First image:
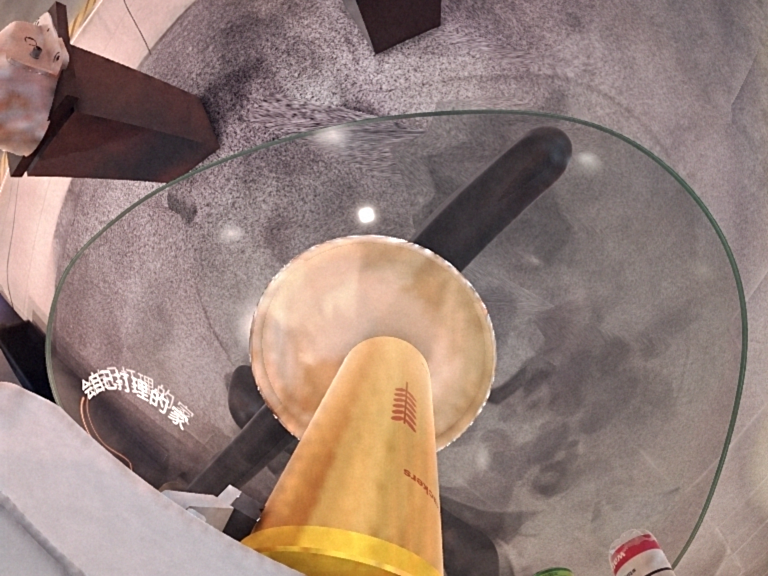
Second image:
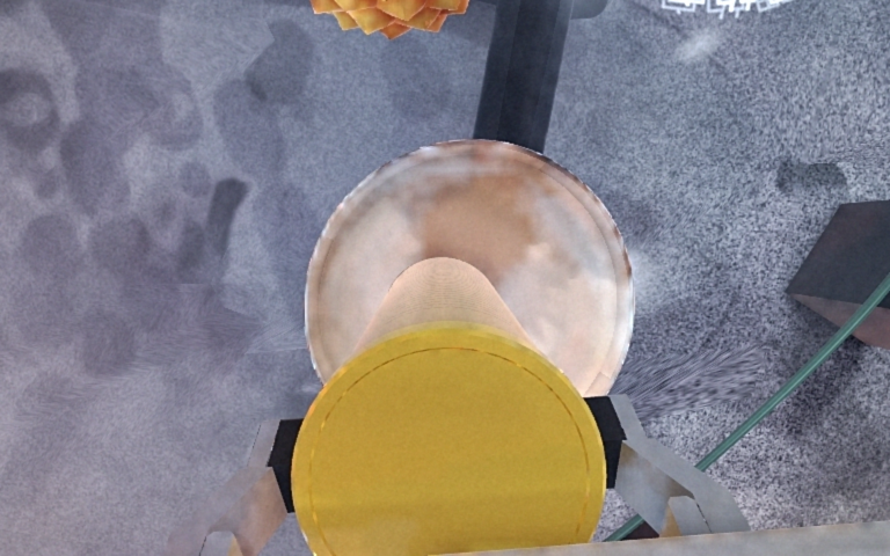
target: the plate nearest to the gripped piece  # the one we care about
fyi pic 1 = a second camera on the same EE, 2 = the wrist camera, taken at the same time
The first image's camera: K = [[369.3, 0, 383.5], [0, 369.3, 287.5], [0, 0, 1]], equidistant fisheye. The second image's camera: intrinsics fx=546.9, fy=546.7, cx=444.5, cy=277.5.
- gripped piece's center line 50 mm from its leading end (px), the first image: (379, 407)
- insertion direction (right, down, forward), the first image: [0.12, -0.19, 0.97]
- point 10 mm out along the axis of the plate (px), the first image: (364, 370)
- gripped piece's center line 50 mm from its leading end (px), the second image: (442, 333)
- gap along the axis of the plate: 6.3 mm
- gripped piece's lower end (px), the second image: (441, 314)
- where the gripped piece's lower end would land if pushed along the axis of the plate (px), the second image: (441, 312)
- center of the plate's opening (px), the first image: (366, 365)
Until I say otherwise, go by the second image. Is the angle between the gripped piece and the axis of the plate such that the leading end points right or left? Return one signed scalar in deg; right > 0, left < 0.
1
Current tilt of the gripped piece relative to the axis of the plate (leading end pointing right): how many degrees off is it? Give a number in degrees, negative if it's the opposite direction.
1
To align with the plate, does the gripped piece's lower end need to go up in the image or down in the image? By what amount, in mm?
up, 2.4 mm
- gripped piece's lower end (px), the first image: (385, 377)
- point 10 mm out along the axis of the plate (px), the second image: (471, 311)
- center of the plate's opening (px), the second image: (469, 308)
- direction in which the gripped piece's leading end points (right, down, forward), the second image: [-0.01, -0.12, 0.99]
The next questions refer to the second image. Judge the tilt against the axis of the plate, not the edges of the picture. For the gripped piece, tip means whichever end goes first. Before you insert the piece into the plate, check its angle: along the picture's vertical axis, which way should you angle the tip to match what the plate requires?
Down
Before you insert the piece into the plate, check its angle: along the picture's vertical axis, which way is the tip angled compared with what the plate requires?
Up
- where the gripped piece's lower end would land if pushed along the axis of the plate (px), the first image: (386, 374)
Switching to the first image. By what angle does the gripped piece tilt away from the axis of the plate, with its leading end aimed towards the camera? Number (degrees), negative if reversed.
-2
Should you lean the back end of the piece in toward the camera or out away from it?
away
